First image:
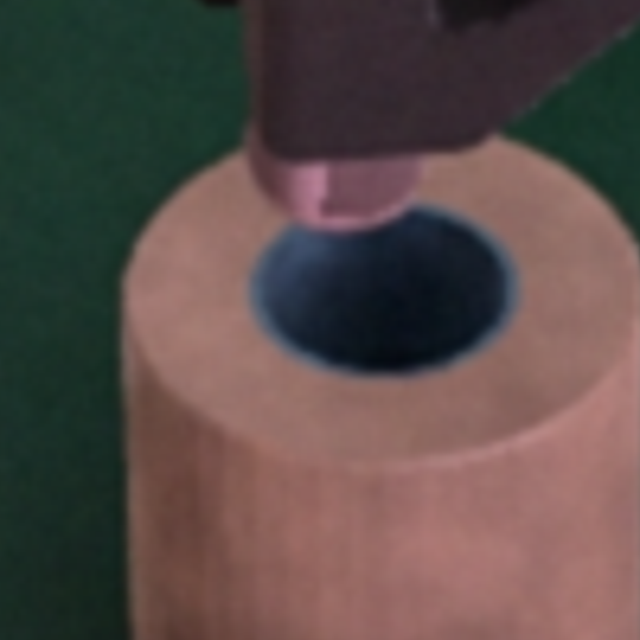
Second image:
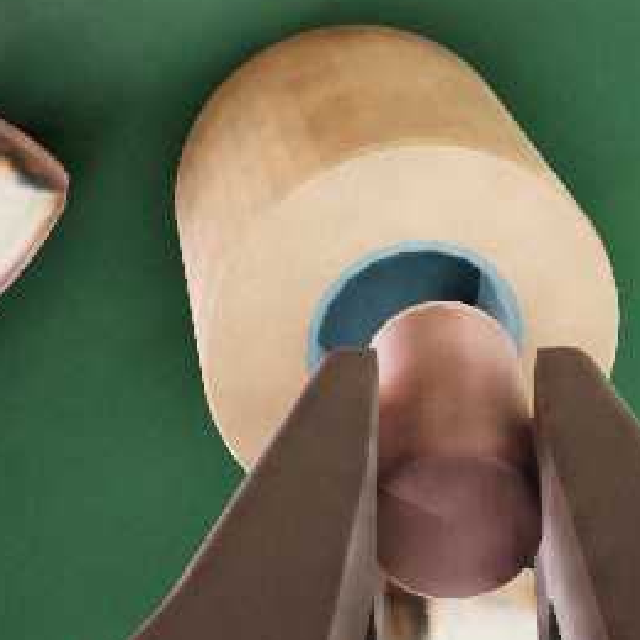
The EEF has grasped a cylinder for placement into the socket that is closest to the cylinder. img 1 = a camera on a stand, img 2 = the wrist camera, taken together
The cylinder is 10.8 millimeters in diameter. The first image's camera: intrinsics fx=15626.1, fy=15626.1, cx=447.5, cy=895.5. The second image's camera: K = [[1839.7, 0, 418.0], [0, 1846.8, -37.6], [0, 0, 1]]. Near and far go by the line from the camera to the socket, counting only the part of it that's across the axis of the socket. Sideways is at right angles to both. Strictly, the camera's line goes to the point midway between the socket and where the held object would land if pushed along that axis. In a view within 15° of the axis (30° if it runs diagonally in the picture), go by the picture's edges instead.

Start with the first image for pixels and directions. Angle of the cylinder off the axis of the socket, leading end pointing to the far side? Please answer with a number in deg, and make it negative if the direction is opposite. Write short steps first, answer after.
Leading end at (334, 170)
10 mm back along its center line: (346, 59)
If it were straight, that would be at (332, 43)
The difference has a component of 15.0 px to the near side
At about 10.98 px/mm, that's 15.0 / 10.98 = 1.4 mm
Its tail end leans asin(1.4 / 10) = 8° that way, so its leading end points to the far side
So: 8

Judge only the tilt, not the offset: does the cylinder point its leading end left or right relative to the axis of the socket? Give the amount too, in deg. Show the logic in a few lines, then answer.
Leading end at (334, 170)
10 mm back along its center line: (346, 59)
If it were straight, that would be at (332, 43)
The difference has a component of 14.4 px right
At about 16.9 px/mm, that's 14.4 / 16.9 = 0.9 mm
Its tail end leans asin(0.9 / 10) = 5° that way, so its leading end points left
So: 5° left

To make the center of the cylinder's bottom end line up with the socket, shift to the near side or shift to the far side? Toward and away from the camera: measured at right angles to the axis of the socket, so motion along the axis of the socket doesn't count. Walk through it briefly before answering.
The first image: leading end at (334, 170), socket at (384, 289)
The second image: leading end at (441, 368), socket at (415, 344)
Let g be the gap along the axis, d the offset away from the first image's camera, and s the offset to the right in the first image
s ≈ -2.9 mm
In the first image it looks 7.1 mm out along the axis: 0.75 g + 0.66 d = 7.1
In the second image it looks 0.9 mm across the axis (right is positive): 0.76 d - 0.65 s = 0.9
Solving: g = 10.6 mm, d = -1.3 mm
So: far side

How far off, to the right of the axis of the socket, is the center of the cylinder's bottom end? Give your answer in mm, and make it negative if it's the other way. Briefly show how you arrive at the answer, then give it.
Leading end at (334, 170), socket at (384, 289)
Gap along the axis ≈ 10.5 mm
Pushed straight in, it lands at (336, 303)
Its miss has a component of 48.1 px left
Scale that way ≈ 16.63 px/mm
Offset = 48.1 / 16.63 = 2.9 mm
So: -2.9
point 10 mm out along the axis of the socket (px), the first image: (382, 163)
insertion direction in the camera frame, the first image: [0.01, 0.72, 0.69]
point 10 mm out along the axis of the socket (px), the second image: (442, 406)
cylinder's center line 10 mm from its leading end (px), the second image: (447, 445)
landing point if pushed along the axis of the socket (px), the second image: (412, 305)
